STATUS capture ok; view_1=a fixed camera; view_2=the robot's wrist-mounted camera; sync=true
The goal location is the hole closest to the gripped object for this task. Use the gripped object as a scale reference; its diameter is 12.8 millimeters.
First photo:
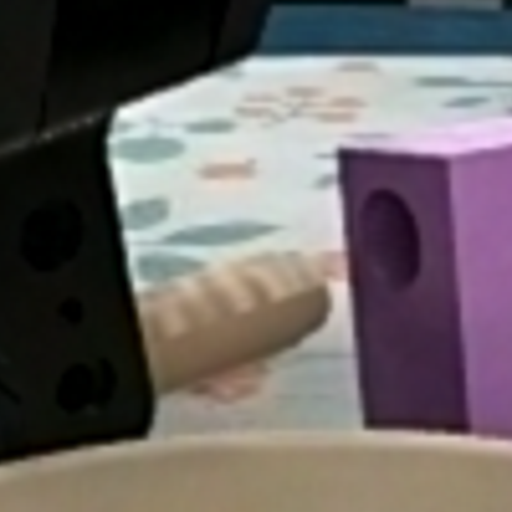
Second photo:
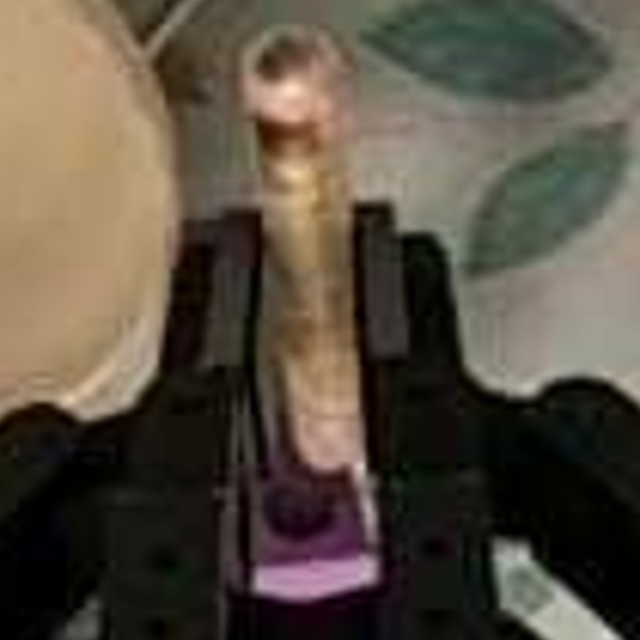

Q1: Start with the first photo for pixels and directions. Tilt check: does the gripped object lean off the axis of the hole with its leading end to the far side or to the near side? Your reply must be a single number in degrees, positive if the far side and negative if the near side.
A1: 9

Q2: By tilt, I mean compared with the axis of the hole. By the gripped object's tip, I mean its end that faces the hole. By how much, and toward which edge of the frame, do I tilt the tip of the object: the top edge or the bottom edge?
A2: 5° toward the bottom edge

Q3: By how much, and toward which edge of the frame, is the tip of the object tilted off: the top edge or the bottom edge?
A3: 5° toward the top edge

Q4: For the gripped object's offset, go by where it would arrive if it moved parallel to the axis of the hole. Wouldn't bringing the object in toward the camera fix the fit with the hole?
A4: Yes

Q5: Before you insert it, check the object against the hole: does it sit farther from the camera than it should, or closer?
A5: Farther

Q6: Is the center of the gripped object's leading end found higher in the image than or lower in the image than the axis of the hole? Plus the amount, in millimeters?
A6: Lower, 3.9 mm

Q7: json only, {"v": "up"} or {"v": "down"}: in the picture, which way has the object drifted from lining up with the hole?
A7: {"v": "down"}
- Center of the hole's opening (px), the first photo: (389, 240)
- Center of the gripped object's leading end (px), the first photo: (307, 289)
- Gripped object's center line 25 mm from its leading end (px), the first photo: (146, 345)
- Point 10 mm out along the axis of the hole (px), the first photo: (322, 254)
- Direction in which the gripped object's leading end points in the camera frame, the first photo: [0.70, -0.19, 0.69]
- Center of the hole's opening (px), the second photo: (298, 508)
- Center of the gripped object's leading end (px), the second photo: (334, 448)
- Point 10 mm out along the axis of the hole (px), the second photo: (304, 475)
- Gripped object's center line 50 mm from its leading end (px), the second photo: (310, 243)
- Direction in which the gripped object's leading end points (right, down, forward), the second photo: [0.05, 0.83, 0.56]
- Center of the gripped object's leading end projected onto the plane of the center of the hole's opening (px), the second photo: (328, 477)
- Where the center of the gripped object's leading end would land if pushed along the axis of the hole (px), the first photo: (365, 276)
